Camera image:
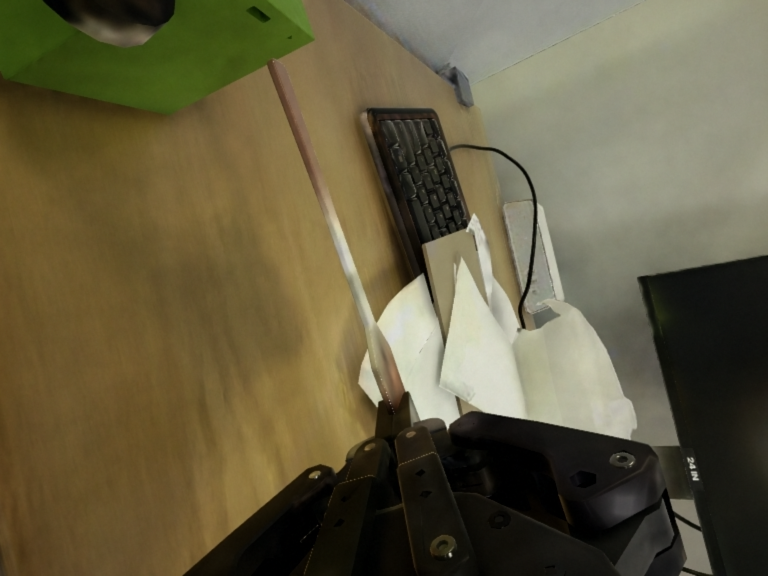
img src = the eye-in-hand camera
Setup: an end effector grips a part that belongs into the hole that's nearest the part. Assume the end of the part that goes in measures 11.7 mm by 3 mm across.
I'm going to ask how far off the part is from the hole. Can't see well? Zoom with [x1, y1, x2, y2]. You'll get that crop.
[140, 0, 360, 220]
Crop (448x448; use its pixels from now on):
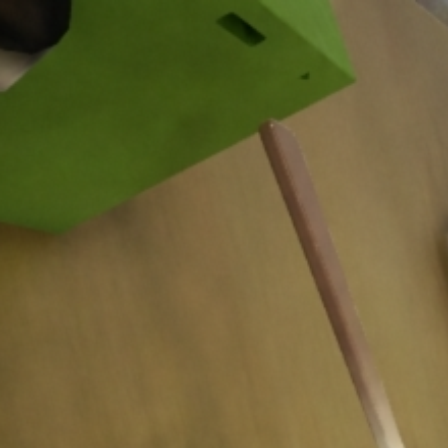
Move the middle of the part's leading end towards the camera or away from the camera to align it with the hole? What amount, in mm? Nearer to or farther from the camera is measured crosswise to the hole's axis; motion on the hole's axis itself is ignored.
Towards, 3.3 mm
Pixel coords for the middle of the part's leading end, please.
(275, 125)
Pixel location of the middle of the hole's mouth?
(241, 30)
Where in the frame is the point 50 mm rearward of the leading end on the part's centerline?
(372, 396)
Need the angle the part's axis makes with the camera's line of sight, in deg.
69 degrees
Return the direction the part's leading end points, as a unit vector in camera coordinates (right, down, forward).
[-0.33, -0.93, -0.15]
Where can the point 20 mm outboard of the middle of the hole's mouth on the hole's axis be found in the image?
(284, 147)
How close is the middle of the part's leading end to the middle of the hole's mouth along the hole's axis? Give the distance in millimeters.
14.9 mm
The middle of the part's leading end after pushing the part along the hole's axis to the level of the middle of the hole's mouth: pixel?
(244, 40)
